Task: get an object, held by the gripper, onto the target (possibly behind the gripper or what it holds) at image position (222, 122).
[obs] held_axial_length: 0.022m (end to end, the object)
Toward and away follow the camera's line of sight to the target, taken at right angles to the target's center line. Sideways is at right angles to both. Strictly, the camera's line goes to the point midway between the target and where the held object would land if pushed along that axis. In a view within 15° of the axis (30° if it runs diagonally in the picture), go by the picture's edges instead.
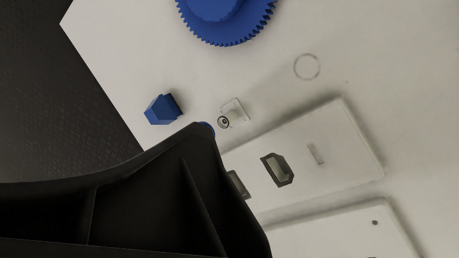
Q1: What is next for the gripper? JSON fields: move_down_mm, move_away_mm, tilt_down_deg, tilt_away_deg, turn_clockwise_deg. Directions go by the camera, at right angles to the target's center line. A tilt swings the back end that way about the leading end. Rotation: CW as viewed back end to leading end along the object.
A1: {"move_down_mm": 1.5, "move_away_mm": 0.1, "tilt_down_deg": 1, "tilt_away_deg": 5, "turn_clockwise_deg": 0}
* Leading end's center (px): [204, 133]
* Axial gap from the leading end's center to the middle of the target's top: 21 mm
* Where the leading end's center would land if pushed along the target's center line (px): [221, 120]
